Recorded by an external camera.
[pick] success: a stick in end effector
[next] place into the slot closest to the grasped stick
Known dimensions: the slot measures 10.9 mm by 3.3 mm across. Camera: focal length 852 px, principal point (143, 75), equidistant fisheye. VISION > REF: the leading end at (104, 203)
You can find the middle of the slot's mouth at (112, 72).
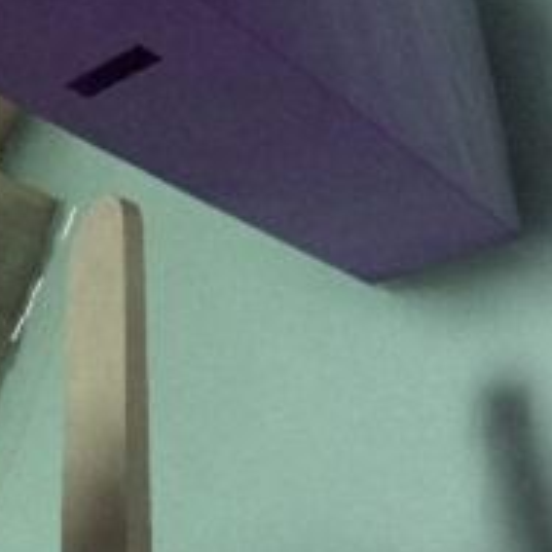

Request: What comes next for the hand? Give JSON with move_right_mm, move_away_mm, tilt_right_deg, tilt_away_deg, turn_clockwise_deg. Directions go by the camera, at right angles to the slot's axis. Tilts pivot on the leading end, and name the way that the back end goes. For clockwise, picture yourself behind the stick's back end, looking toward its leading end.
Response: {"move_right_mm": -0.2, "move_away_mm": 0.1, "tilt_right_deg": -3, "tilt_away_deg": 9, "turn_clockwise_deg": 13}
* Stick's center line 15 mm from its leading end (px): (103, 354)
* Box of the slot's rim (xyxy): [63, 43, 163, 98]
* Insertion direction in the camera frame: [0.04, -0.83, 0.56]
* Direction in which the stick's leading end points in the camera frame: [-0.02, -0.73, 0.68]
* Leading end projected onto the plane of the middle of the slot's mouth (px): (114, 72)
